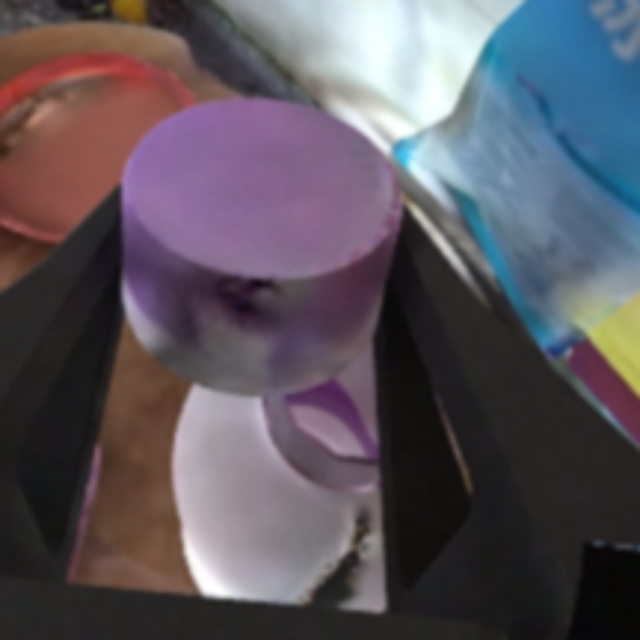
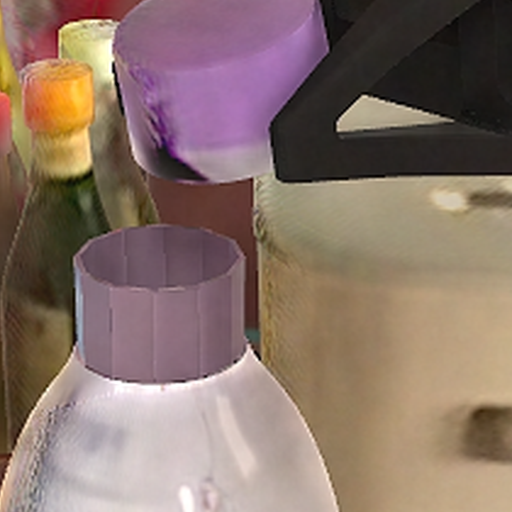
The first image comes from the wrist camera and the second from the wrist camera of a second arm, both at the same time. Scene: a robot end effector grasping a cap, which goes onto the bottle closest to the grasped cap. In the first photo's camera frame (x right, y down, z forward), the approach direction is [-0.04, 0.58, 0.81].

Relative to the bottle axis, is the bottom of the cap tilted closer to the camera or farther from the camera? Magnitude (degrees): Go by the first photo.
15° closer
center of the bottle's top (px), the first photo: [360, 371]
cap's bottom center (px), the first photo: [252, 283]
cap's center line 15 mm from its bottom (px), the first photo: [258, 227]
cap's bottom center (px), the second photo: [236, 126]
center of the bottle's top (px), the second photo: [159, 256]
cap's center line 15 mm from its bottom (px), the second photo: [223, 68]
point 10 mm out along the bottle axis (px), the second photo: [158, 218]
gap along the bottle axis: 40.6 mm
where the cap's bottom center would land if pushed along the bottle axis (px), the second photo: [235, 289]
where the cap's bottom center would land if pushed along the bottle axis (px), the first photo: [244, 356]
